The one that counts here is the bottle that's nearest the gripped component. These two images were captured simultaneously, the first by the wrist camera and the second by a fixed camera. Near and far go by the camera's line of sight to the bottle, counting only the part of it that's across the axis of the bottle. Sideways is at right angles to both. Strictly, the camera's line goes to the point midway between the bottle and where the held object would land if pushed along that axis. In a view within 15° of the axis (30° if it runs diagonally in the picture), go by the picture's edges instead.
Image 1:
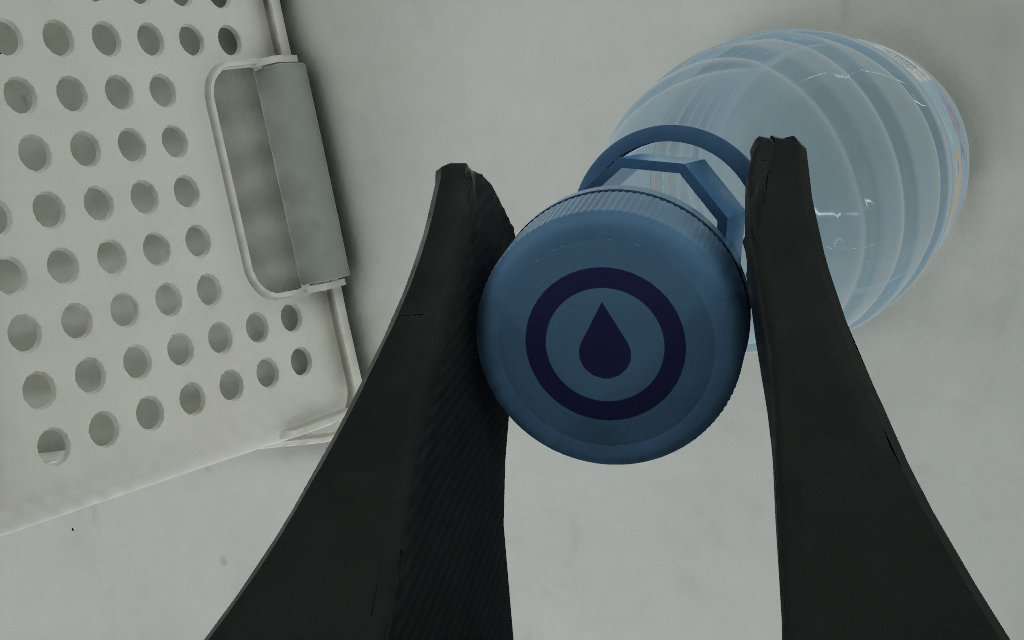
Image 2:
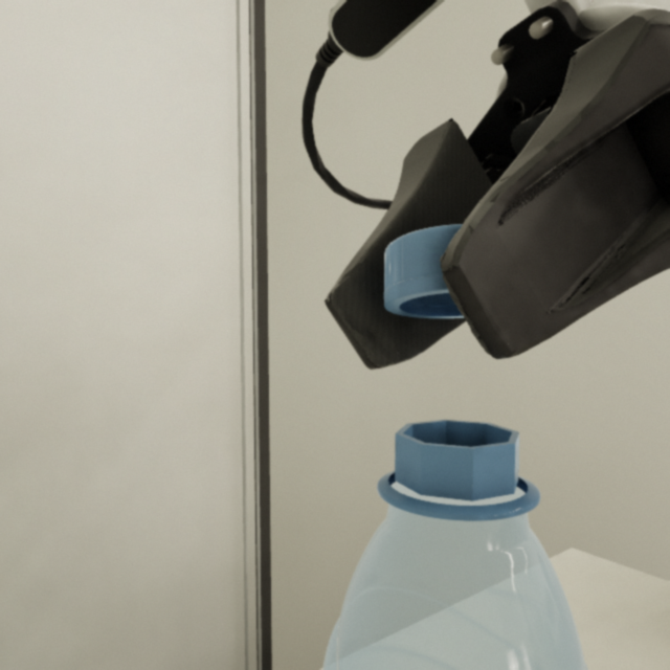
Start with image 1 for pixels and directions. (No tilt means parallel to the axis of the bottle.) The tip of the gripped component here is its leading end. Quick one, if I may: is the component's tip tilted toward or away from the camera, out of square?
Away
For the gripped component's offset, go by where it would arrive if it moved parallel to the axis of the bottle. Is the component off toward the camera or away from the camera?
toward the camera
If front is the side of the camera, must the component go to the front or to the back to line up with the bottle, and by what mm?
To the back, 3 mm.
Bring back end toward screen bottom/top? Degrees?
Toward screen top, 11°
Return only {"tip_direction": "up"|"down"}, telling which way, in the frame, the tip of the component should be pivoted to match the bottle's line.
{"tip_direction": "down"}
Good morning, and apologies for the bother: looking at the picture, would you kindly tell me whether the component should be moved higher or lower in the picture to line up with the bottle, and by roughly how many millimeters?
Higher, by 7 mm
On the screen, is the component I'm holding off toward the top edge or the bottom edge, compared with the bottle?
bottom
